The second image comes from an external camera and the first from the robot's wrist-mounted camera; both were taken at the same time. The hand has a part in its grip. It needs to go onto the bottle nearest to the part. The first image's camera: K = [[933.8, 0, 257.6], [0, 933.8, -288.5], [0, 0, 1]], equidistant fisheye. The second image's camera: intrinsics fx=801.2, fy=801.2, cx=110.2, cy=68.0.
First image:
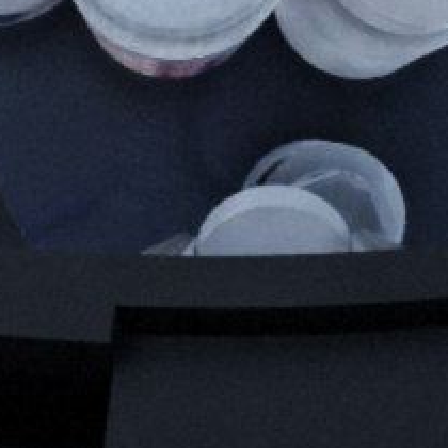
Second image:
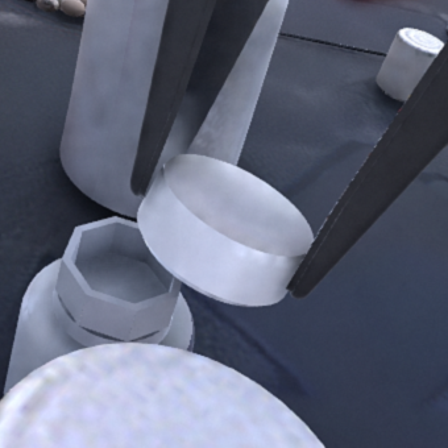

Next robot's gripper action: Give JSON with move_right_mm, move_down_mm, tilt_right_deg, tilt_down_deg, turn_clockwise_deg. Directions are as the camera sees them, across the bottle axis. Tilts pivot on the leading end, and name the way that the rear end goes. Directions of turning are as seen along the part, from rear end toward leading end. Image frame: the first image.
{"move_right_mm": 12.7, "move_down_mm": -2.7, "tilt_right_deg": 6, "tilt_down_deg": -15, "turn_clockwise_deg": 0}
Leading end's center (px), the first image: (274, 252)
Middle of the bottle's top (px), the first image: (339, 229)
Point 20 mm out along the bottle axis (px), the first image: (360, 244)
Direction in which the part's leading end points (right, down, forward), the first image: [0.01, 0.17, 0.99]
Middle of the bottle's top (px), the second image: (125, 260)
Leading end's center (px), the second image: (208, 254)
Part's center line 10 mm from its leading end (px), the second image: (236, 205)
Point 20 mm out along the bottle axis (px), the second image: (149, 169)
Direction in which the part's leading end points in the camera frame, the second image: [-0.39, 0.86, 0.33]
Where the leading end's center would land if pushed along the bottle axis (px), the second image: (196, 289)
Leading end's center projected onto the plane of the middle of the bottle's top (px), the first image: (269, 246)
